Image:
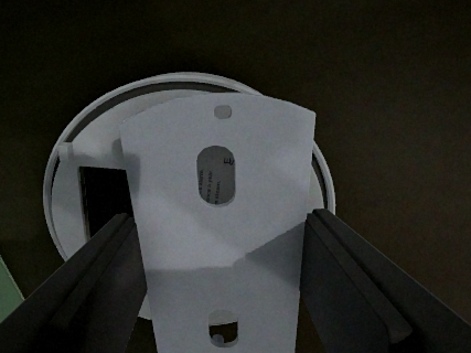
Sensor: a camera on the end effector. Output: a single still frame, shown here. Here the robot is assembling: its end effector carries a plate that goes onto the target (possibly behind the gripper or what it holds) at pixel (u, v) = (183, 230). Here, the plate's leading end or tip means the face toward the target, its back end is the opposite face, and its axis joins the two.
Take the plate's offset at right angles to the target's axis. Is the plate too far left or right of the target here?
right
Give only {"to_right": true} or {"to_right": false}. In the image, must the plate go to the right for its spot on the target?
{"to_right": false}
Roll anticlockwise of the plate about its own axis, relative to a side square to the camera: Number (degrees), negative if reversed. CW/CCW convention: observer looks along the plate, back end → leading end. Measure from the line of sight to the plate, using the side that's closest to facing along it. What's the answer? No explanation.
-2
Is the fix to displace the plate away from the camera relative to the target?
Yes
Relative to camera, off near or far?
Near
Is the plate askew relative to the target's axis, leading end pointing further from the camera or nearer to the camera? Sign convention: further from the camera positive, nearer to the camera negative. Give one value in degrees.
1
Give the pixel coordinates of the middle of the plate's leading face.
(219,249)
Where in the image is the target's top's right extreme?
(322,241)
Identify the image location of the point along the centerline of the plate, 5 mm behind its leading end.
(220,262)
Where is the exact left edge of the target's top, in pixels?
(51,219)
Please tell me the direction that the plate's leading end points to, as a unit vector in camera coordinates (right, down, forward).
[0.08, -0.39, 0.92]
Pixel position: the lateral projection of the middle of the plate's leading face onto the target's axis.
(178,262)
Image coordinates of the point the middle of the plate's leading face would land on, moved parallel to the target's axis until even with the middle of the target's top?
(218,218)
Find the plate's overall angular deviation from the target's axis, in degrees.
1°
